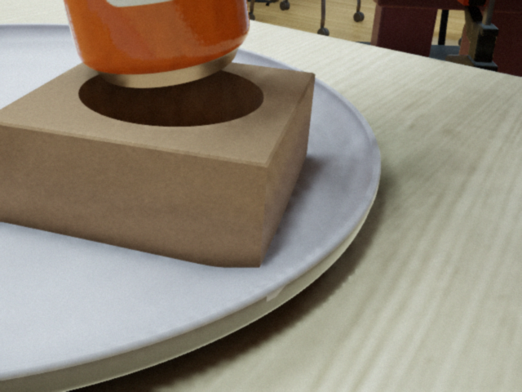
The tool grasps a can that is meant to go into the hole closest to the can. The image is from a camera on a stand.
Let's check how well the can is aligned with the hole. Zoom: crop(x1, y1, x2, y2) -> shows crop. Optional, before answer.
crop(10, 0, 320, 310)
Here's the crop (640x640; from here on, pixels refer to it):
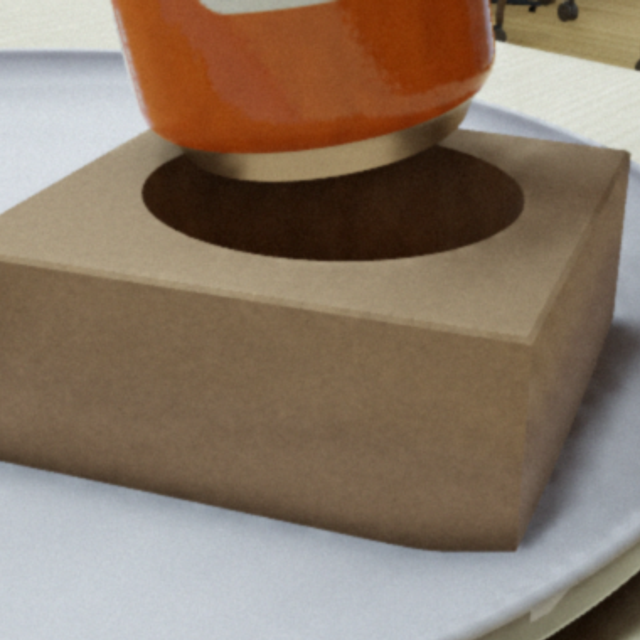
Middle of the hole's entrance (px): [337, 189]
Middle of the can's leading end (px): [327, 127]
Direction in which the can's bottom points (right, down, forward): [0.10, 0.84, 0.53]
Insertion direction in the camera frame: [-0.06, 0.88, 0.48]
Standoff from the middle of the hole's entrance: 4.8 mm
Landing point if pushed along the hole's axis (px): [328, 155]
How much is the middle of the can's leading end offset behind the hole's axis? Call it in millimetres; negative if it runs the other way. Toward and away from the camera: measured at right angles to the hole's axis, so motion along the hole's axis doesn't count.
16.5
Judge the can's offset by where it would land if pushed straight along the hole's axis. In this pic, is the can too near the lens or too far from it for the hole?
Too far
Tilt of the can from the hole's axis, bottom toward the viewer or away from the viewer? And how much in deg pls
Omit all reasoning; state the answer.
3° away
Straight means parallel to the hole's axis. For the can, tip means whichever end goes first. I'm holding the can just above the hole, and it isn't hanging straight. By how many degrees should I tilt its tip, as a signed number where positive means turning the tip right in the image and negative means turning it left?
-10°
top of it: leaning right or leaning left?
left
